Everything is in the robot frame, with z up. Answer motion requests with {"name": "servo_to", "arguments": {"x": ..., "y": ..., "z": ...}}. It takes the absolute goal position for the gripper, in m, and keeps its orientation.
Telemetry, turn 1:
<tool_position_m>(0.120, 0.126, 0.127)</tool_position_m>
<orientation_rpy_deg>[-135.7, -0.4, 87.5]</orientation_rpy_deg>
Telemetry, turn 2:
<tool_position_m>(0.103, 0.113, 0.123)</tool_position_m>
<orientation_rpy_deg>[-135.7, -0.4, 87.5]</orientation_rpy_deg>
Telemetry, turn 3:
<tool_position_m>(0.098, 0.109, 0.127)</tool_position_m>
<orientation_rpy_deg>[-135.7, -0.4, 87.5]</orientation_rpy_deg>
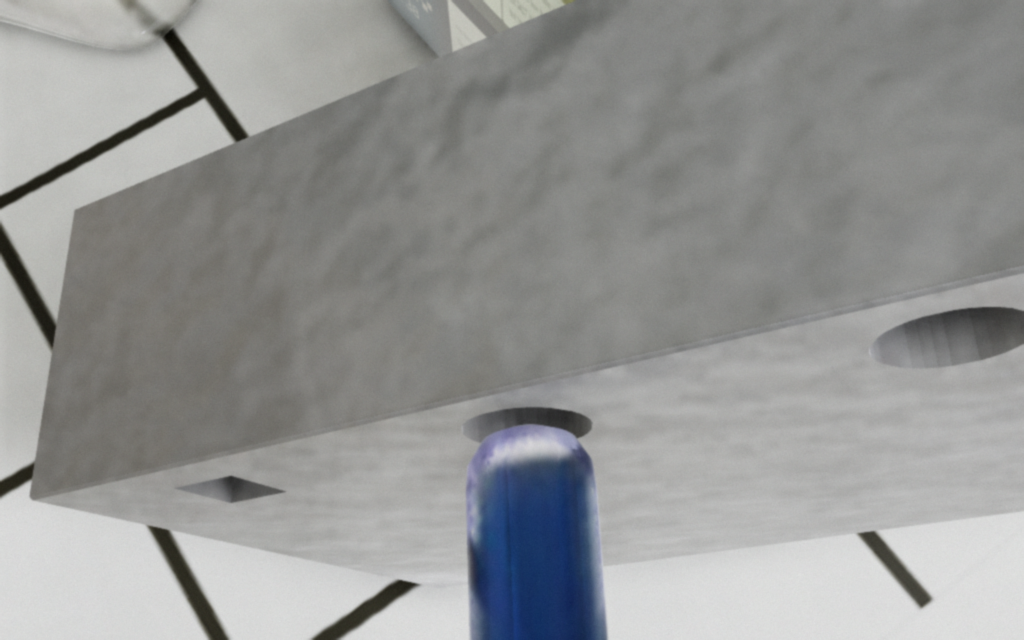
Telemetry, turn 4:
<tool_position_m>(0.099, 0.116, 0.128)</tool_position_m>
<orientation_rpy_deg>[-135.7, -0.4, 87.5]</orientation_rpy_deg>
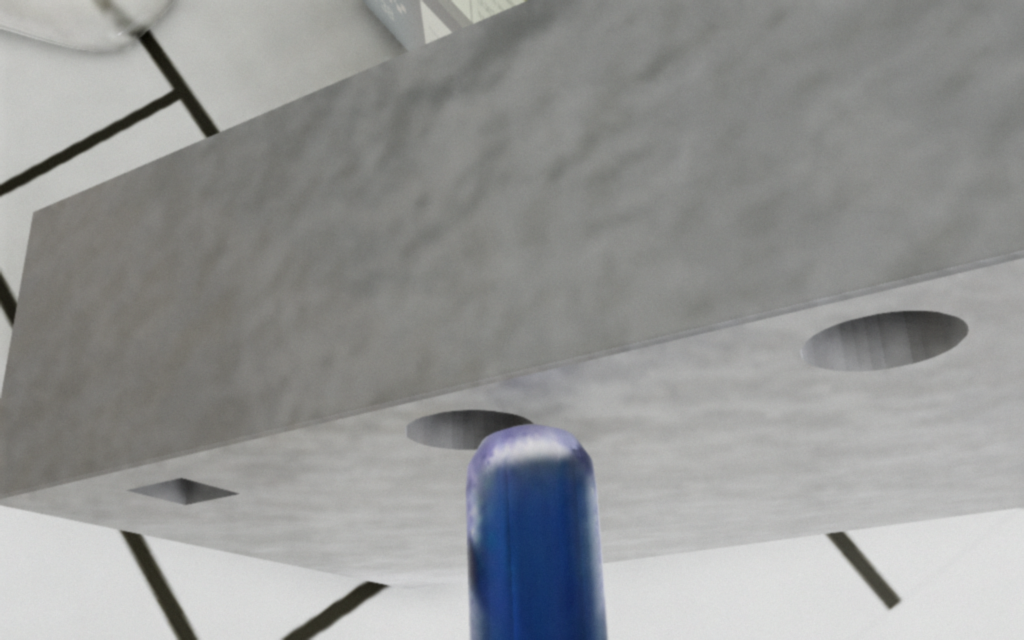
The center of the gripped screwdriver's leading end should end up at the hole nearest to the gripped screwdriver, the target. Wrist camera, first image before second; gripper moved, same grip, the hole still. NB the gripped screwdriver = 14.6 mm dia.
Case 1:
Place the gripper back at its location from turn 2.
{"name": "servo_to", "arguments": {"x": 0.103, "y": 0.113, "z": 0.123}}

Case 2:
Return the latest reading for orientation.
[-135.7, -0.4, 87.5]
